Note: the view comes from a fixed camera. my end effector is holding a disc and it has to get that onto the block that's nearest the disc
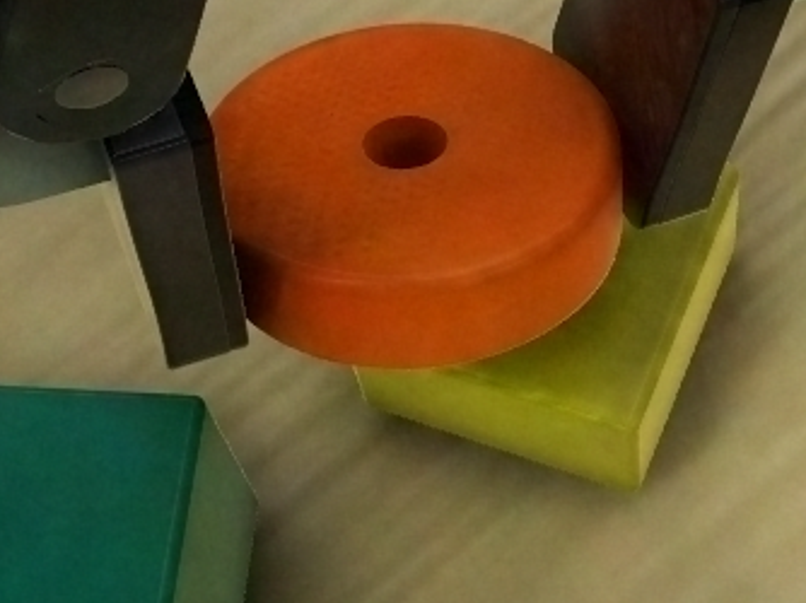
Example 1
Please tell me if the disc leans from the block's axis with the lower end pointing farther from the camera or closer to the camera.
Closer

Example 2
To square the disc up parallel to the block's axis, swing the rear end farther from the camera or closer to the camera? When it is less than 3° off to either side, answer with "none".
Closer

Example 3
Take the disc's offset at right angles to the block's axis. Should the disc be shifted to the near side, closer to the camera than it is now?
No

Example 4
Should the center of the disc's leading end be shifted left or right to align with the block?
Right

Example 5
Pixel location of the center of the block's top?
(544, 247)

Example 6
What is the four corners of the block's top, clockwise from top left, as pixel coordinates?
(459, 75), (744, 162), (636, 434), (335, 334)

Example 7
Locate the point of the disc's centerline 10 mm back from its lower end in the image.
(407, 143)

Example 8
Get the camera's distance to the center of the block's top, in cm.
17.9 cm

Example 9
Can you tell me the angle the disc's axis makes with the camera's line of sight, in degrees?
50°

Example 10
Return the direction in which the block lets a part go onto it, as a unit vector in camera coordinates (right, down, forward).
[-0.01, 0.37, 0.93]

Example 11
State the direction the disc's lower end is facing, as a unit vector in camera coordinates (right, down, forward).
[-0.01, 0.65, 0.76]

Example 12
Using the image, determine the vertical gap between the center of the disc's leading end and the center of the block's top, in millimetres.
12.4 mm

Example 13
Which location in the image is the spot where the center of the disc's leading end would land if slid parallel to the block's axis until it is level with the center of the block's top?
(434, 297)

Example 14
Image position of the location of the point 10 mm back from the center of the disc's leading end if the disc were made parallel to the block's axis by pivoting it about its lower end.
(404, 172)
